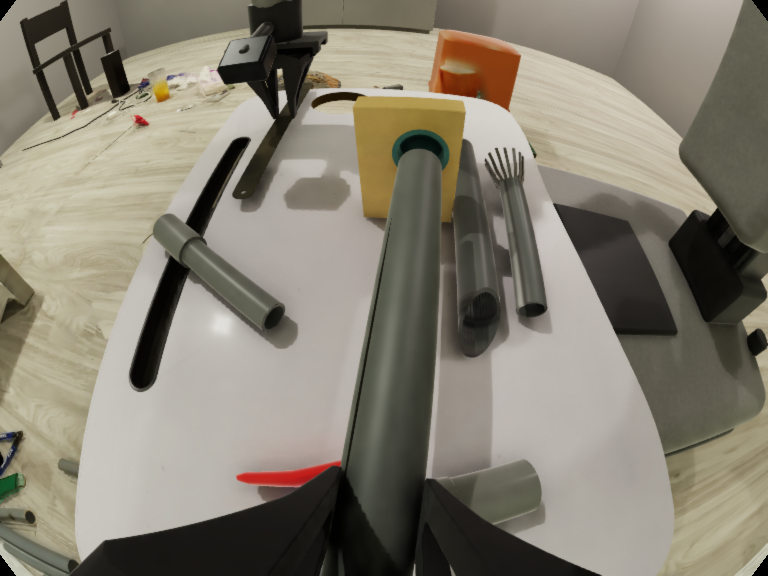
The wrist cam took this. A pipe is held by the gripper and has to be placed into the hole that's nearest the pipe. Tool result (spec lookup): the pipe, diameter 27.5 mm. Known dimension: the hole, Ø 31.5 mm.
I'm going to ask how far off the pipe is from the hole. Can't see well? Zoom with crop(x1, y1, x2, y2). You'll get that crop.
crop(310, 100, 520, 310)
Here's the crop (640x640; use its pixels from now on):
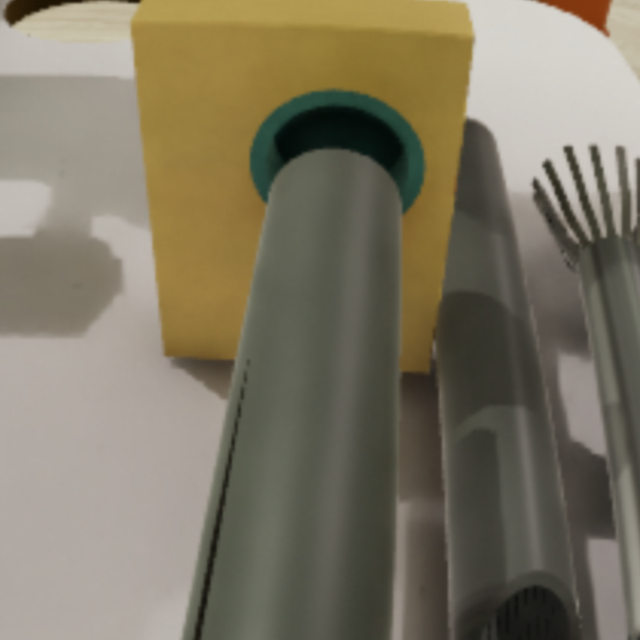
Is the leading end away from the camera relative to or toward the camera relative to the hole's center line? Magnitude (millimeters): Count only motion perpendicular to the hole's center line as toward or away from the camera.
1.6 mm toward
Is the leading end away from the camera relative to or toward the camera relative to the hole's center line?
Toward
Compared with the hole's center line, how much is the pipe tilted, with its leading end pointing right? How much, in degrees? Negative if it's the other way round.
1
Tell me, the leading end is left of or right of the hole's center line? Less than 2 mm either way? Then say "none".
none
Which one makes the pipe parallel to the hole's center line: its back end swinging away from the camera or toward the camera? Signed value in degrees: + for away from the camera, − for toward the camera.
1
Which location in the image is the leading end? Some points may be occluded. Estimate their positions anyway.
[334, 205]
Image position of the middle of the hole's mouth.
[337, 166]
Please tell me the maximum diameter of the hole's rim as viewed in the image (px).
142
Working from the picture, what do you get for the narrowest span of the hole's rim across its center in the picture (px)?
118
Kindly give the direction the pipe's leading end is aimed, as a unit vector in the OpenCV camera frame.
[0.13, -0.79, 0.59]
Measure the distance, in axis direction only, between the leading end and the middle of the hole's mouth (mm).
18.7
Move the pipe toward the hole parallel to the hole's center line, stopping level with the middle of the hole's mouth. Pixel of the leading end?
[337, 160]
